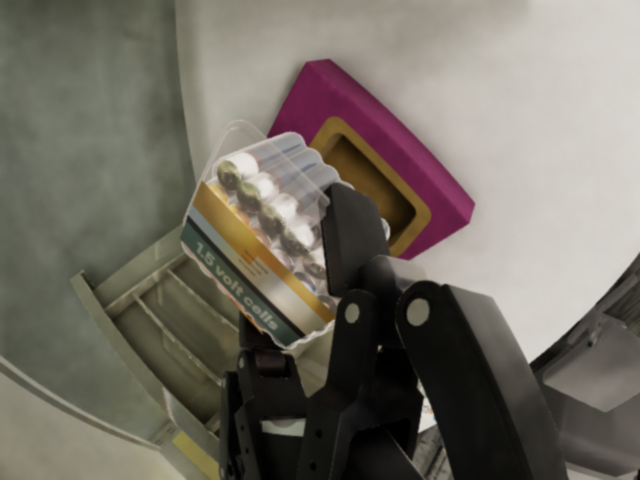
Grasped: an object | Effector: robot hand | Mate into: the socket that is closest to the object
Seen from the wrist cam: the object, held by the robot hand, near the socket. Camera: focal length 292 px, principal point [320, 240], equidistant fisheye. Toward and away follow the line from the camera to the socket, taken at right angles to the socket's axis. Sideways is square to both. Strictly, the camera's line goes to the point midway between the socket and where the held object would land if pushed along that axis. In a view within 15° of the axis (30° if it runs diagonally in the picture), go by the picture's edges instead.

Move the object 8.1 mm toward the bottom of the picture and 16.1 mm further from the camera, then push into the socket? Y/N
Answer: No. Swing the object's tail end 11° further from the camera, pivoting on its leading end. Then make that move, and guide it straight in.
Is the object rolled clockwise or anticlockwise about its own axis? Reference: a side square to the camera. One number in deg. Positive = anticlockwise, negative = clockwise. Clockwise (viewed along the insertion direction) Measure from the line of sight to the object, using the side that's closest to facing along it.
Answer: +2
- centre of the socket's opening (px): [353, 203]
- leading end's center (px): [311, 219]
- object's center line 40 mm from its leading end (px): [259, 268]
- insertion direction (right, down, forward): [0.55, -0.54, 0.63]
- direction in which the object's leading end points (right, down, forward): [0.43, -0.48, 0.76]
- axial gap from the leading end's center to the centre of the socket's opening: 47.4 mm
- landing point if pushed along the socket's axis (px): [359, 178]
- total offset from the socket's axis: 18.1 mm
